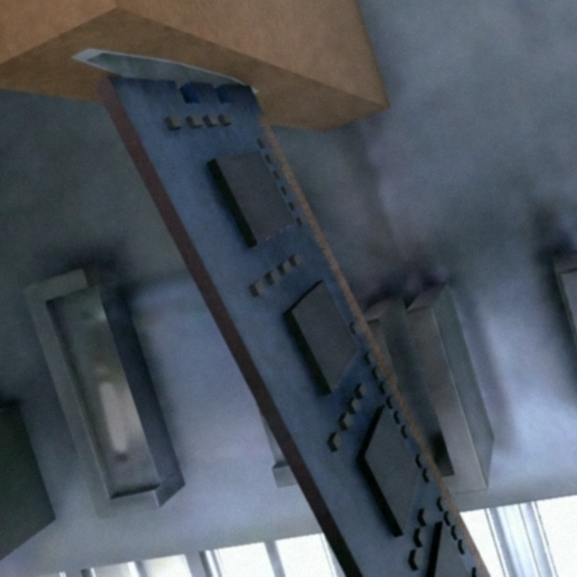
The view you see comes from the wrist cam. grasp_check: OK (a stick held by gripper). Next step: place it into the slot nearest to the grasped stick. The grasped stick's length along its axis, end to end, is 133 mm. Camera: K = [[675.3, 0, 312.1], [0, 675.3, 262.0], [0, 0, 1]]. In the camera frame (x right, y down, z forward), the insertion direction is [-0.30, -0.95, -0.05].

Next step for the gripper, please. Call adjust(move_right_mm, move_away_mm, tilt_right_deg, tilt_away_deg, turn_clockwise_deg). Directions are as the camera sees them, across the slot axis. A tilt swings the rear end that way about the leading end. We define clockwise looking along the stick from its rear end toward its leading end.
adjust(0.1, 3.8, -9, -1, 0)
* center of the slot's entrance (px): (187, 78)
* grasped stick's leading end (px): (188, 85)
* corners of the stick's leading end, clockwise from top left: (93, 84), (106, 75), (250, 85), (240, 91)
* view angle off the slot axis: 75.4°
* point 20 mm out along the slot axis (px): (247, 266)
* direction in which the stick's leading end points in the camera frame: [-0.44, -0.89, -0.08]
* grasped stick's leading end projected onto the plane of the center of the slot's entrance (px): (183, 68)
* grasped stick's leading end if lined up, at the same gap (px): (192, 94)
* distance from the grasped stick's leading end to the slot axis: 4 mm
